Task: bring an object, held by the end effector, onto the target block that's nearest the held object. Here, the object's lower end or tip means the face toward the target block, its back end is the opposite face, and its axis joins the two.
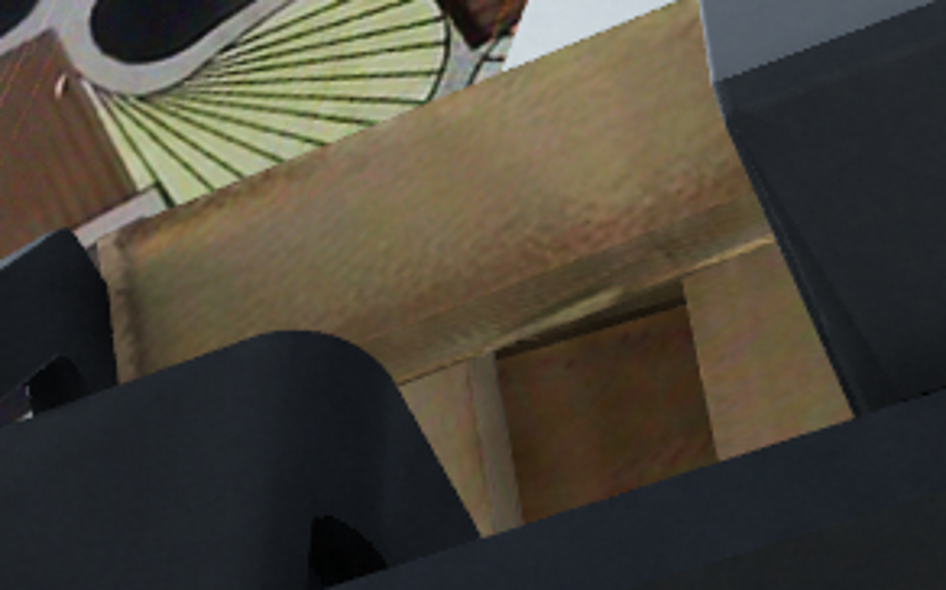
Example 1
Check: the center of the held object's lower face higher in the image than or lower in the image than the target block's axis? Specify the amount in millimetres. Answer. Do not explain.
higher, 2.2 mm
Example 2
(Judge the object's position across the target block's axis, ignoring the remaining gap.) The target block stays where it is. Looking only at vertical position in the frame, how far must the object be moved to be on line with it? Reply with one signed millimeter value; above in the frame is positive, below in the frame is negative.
-2.2 mm
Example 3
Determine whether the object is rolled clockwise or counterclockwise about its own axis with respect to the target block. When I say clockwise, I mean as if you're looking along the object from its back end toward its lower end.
counterclockwise
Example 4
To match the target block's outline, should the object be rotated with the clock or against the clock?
with
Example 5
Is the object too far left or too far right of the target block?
left
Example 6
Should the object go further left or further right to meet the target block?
right
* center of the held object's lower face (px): [466, 254]
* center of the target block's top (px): [615, 413]
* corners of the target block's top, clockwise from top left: [494, 356], [704, 296], [746, 475], [524, 533]
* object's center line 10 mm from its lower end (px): [430, 216]
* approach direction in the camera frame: [0.37, 0.47, 0.80]
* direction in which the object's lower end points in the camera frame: [0.37, 0.47, 0.80]
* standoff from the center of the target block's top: 46.2 mm
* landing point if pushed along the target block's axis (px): [600, 397]
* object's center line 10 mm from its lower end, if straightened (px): [430, 216]
